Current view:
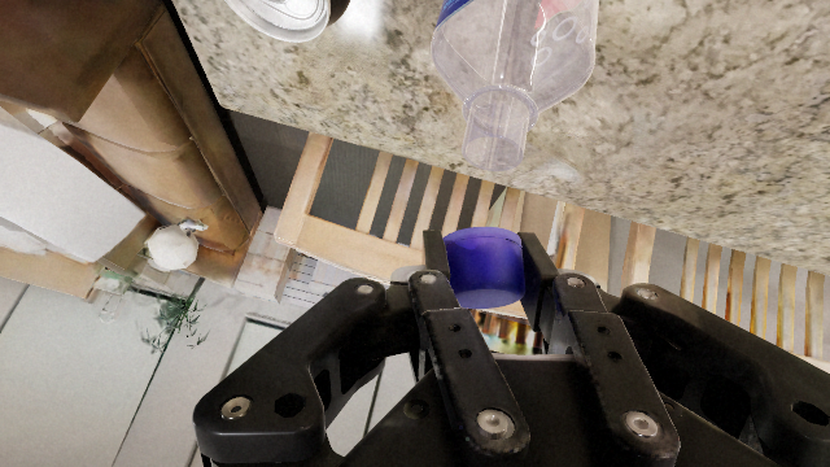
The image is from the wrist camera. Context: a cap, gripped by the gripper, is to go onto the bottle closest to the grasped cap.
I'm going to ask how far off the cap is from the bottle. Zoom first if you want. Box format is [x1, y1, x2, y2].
[350, 80, 620, 350]
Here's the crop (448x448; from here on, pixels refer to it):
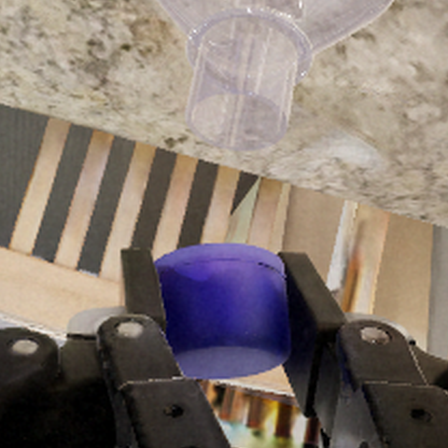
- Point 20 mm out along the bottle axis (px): [221, 191]

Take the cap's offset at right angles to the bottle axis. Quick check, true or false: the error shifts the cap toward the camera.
False

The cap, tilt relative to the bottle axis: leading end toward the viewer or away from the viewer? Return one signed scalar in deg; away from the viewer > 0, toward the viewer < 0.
1

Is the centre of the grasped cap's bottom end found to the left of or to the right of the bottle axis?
Right

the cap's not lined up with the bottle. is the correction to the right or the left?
to the left
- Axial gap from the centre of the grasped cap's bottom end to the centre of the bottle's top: 38 mm
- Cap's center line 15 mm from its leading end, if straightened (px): [203, 332]
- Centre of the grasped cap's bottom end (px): [214, 271]
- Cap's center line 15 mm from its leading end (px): [218, 333]
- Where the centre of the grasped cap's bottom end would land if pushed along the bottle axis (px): [239, 134]
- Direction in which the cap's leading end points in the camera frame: [0.00, -0.90, 0.43]
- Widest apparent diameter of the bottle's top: 104 px
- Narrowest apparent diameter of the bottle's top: 61 px
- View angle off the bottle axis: 54°

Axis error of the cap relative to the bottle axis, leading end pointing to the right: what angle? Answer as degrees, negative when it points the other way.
-13
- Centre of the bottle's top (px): [235, 121]
